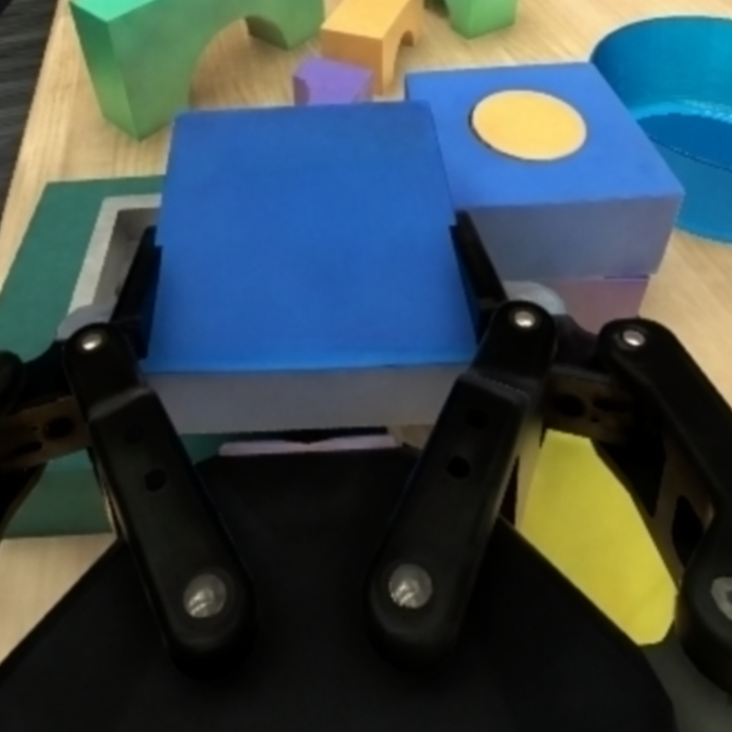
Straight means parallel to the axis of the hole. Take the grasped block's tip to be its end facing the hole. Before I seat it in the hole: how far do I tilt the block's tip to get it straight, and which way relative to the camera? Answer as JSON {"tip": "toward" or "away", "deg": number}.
{"tip": "toward", "deg": 9.1}
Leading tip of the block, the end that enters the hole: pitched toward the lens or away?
Away
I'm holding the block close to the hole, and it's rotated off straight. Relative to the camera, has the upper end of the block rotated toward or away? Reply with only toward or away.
toward
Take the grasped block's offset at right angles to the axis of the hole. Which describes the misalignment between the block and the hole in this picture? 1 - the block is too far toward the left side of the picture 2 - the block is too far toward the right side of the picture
2
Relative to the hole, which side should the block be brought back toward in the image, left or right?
Left
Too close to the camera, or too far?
Too close.
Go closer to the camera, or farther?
Farther.
